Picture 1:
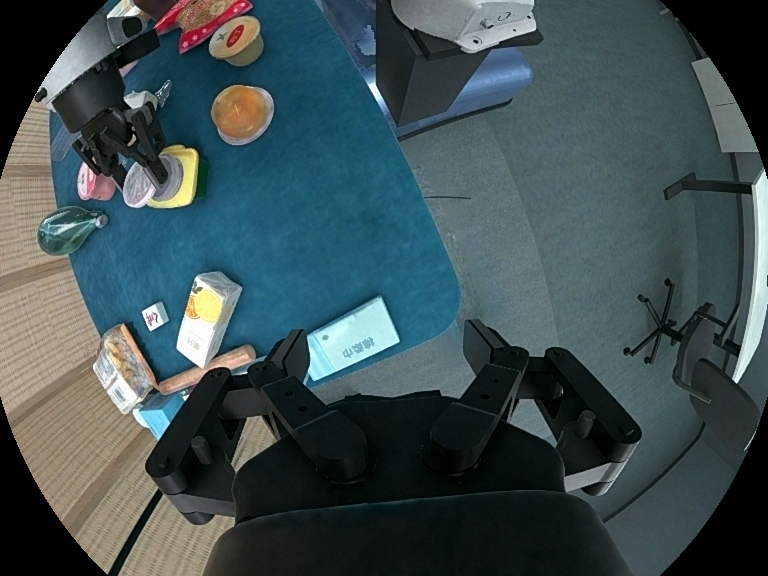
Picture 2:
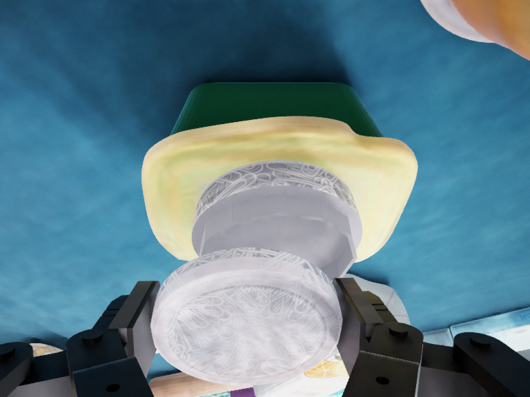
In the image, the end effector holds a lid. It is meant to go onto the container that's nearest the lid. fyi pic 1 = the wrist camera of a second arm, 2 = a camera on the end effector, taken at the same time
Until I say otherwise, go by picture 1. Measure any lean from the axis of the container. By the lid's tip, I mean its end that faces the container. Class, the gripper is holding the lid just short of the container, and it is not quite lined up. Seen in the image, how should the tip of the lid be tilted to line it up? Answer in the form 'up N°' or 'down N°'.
up 12°
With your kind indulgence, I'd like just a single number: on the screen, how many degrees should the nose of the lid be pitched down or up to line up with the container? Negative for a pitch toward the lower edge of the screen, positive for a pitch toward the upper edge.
+12°
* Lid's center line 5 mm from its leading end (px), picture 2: (247, 324)
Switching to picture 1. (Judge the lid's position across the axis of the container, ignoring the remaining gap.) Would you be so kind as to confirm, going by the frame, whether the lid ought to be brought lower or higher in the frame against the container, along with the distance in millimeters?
Higher, 9 mm
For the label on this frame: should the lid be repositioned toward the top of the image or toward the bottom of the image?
Top
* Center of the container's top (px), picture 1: (157, 177)
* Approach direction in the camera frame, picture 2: [-0.03, -0.77, 0.64]
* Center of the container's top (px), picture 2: (278, 261)
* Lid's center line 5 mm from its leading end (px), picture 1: (140, 181)
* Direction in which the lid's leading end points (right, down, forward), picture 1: [-0.05, -0.04, 1.00]
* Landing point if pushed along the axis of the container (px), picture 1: (151, 183)
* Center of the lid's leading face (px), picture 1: (143, 183)
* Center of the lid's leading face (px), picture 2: (247, 312)
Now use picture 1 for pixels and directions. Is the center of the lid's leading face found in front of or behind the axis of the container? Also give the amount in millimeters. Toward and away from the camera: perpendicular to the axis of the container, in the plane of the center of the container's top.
10 mm behind
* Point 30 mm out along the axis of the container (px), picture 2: (283, 344)
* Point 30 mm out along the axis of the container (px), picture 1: (141, 175)
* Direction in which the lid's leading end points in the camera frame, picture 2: [-0.04, -0.61, 0.79]
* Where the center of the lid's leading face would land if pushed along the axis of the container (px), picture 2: (247, 271)
